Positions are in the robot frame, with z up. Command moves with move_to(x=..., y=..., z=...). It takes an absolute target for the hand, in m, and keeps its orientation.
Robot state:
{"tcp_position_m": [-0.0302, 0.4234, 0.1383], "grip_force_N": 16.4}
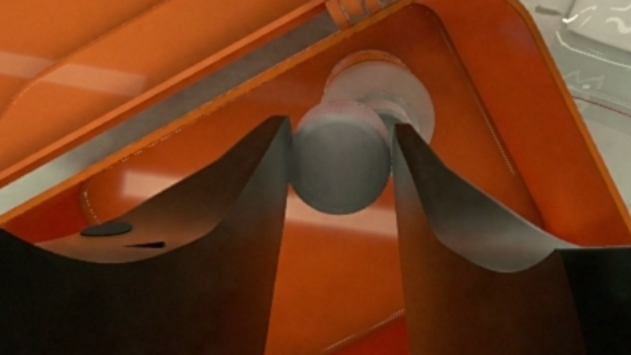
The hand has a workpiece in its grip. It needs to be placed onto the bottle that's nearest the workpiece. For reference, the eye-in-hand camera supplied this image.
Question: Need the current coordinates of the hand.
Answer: [-0.0302, 0.4234, 0.1383]
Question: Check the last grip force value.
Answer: 16.4 N
